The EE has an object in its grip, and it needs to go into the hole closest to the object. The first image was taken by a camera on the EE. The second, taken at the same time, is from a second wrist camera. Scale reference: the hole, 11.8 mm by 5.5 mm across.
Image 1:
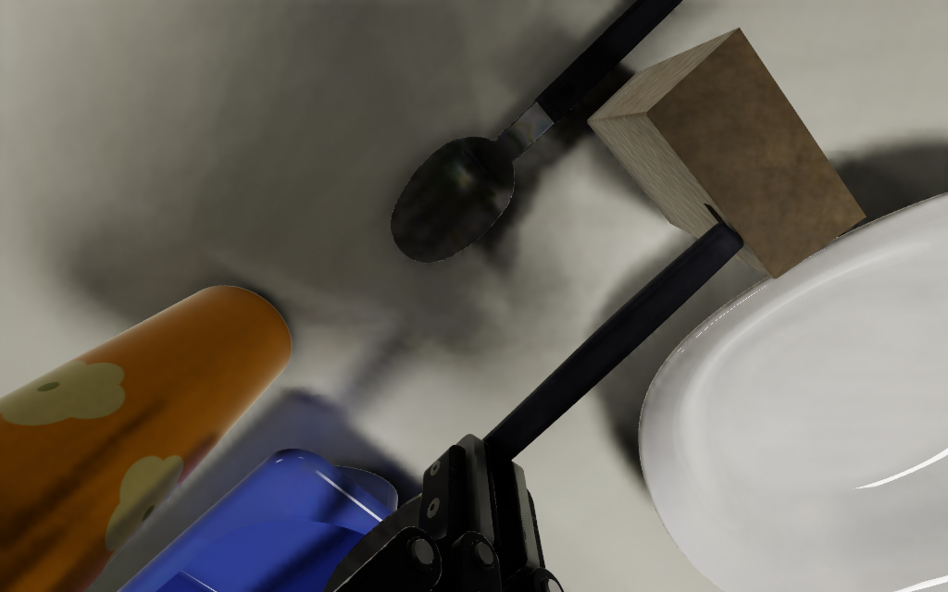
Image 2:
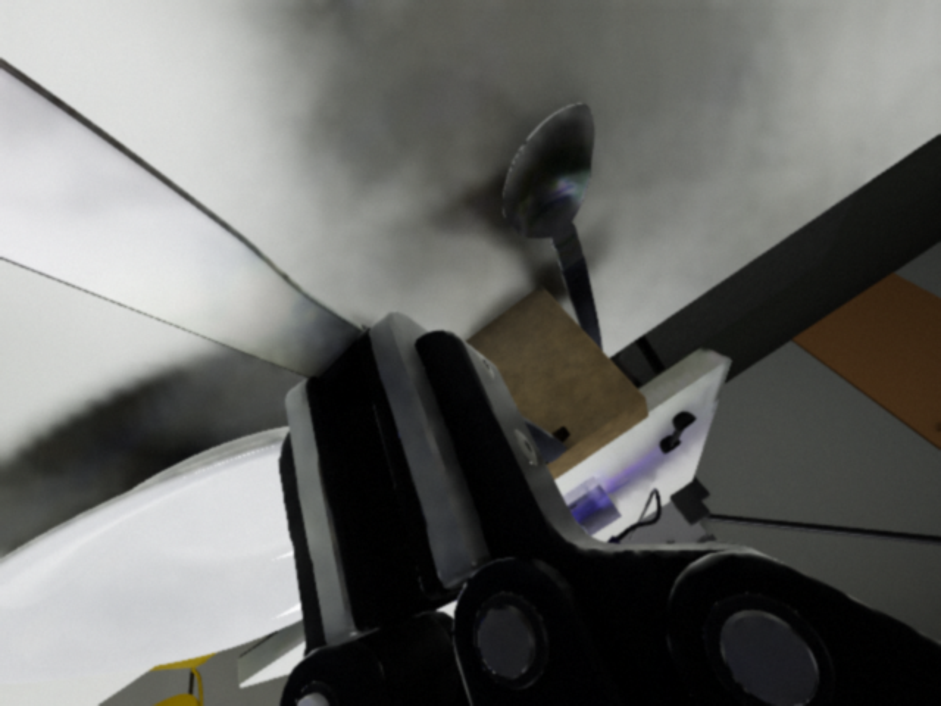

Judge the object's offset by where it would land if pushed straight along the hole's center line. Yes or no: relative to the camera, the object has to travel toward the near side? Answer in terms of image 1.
No

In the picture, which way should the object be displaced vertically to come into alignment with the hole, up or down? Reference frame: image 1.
Up

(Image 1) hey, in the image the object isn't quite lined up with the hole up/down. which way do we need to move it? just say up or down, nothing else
up

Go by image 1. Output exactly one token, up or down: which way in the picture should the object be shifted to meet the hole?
up

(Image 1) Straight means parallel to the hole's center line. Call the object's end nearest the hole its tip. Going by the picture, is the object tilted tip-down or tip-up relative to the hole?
tip-up
